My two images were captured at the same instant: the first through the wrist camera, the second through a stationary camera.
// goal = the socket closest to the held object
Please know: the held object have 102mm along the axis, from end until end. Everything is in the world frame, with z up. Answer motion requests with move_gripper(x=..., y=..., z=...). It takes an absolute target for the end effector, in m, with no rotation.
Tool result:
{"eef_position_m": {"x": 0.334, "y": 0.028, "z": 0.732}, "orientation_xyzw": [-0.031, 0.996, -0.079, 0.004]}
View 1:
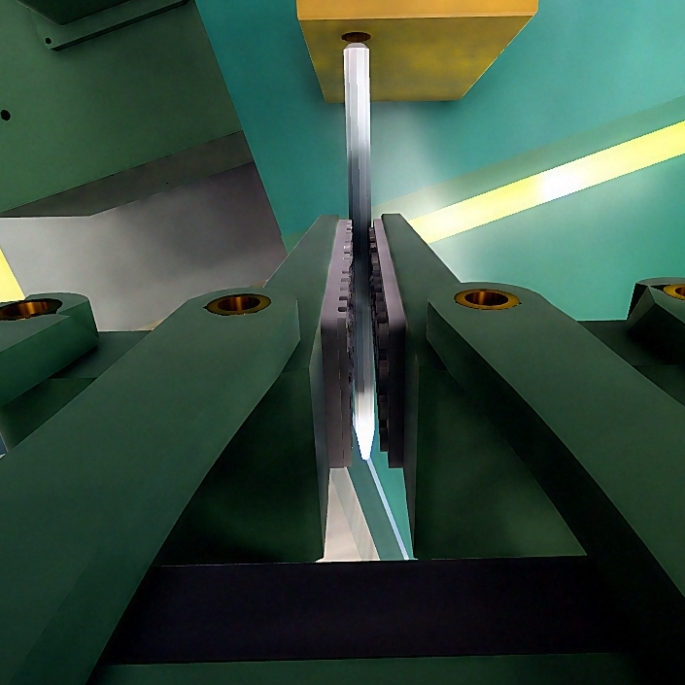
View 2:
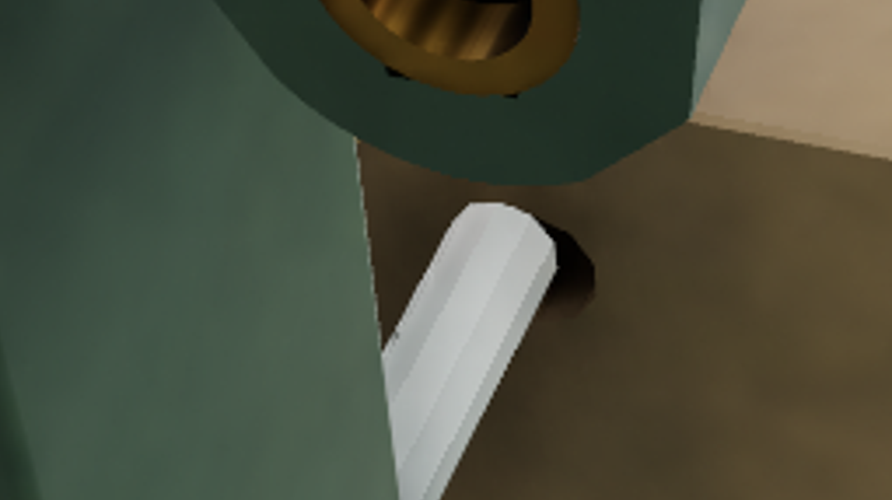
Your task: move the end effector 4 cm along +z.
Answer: move_gripper(x=0.334, y=0.028, z=0.772)
